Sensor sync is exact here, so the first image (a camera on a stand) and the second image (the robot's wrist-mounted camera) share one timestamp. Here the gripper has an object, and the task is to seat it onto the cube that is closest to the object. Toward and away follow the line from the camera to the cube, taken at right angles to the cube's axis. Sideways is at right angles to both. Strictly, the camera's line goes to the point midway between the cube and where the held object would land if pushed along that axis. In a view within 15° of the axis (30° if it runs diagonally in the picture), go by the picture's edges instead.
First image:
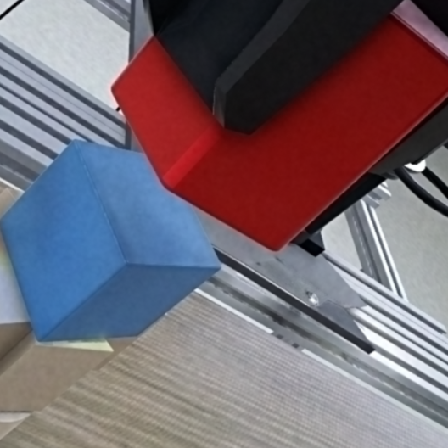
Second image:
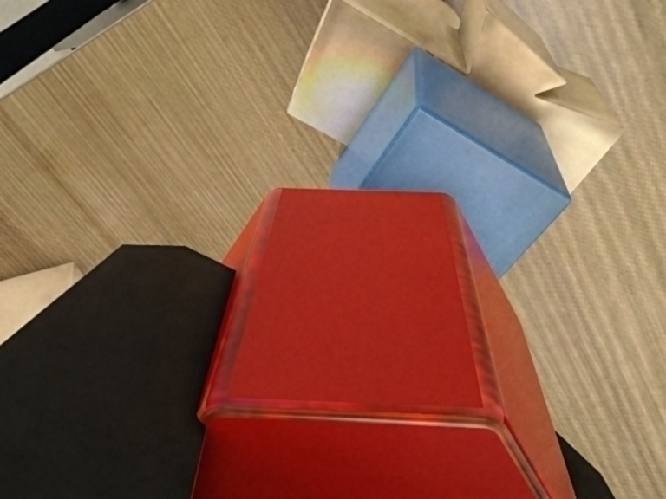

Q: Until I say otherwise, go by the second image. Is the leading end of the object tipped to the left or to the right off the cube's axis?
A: left

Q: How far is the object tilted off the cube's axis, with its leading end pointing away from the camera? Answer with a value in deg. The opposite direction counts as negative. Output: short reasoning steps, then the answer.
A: If it were straight, the object would be seen about 39° from end-on
It's seen about 35° from end-on
Its rear end leans 39 - 35 = 4° nearer to the camera, so its leading end points further from the camera
=> 4

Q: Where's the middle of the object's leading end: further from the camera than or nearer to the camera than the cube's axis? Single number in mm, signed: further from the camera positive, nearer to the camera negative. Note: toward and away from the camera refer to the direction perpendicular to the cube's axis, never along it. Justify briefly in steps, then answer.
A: The second image: leading end at (355, 316), cube at (440, 225)
The first image: leading end at (210, 154), cube at (150, 203)
Let g be the gap along the axis, d the offset away from the second image's camera, and s the offset to the right in the second image
s ≈ -12.7 mm
In the second image it looks 11.6 mm out along the axis: 0.52 g + 0.85 d + 0.09 s = 11.6
In the first image it looks 13.9 mm out along the axis: 0.86 g + 0.01 d + 0.51 s = 13.9
Solving: g = 23.7 mm, d = 0.5 mm
=> 0.5

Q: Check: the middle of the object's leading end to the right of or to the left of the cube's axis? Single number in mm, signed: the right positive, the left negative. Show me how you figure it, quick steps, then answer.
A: Leading end at (355, 316), cube at (440, 225)
Gap along the axis ≈ 23.7 mm
Pushed straight on, it lands at (363, 227)
Its miss has a component of 77.1 px to the left
Scale that way ≈ 6.08 px/mm
Offset = 77.1 / 6.08 = 12.7 mm
=> -12.7
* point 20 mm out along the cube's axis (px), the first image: (214, 144)
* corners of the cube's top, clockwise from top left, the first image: (72, 136), (169, 156), (225, 268), (126, 264)
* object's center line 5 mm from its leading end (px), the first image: (228, 135)
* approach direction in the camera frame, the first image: [-0.64, 0.62, 0.45]
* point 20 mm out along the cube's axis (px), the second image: (447, 298)
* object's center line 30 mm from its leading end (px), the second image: (349, 486)
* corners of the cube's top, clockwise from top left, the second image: (417, 103), (576, 200), (459, 325), (314, 248)
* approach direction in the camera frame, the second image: [0.08, -0.55, 0.83]
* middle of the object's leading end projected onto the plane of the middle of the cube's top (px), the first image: (128, 229)

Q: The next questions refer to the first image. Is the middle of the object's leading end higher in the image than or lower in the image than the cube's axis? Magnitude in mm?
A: lower, 0.8 mm

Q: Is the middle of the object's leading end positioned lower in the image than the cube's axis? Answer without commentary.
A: yes
